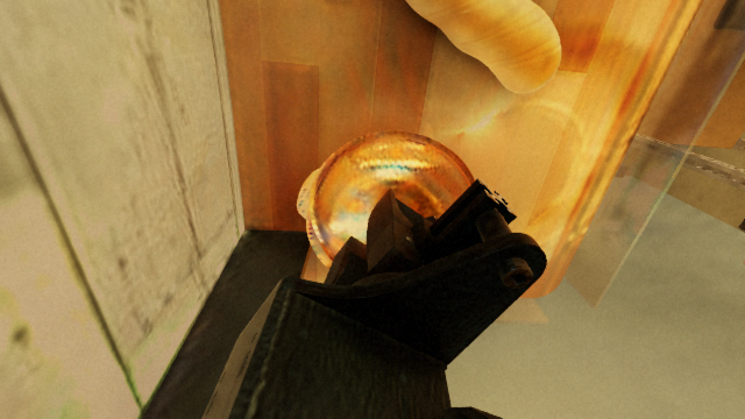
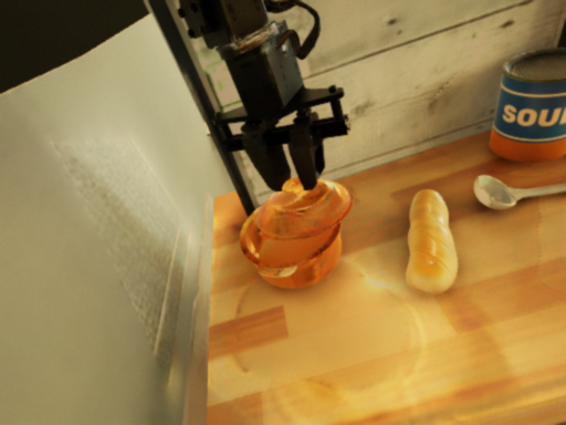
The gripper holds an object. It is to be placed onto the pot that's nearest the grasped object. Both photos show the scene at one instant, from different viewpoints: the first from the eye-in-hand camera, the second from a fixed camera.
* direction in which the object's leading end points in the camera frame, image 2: [0.30, 0.81, 0.51]
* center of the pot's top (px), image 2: [288, 225]
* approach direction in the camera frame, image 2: [0.27, 0.72, 0.64]
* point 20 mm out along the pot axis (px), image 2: [282, 208]
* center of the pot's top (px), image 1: [387, 226]
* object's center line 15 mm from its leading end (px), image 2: [297, 193]
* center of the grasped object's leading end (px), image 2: [302, 208]
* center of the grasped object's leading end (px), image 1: [392, 214]

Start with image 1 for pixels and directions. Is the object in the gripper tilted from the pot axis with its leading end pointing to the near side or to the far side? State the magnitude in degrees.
2° to the far side

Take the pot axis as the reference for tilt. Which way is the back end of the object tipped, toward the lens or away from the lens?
Toward the lens

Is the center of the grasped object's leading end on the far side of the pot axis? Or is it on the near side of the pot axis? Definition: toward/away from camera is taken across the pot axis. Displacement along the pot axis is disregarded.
near side

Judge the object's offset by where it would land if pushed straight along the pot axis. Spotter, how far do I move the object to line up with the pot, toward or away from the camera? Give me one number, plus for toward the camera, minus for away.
-15.1 mm

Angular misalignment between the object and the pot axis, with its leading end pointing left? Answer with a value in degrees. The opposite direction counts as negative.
-8

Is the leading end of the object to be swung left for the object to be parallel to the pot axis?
yes
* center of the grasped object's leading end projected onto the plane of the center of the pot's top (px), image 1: [389, 201]
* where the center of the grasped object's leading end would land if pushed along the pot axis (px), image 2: [306, 219]
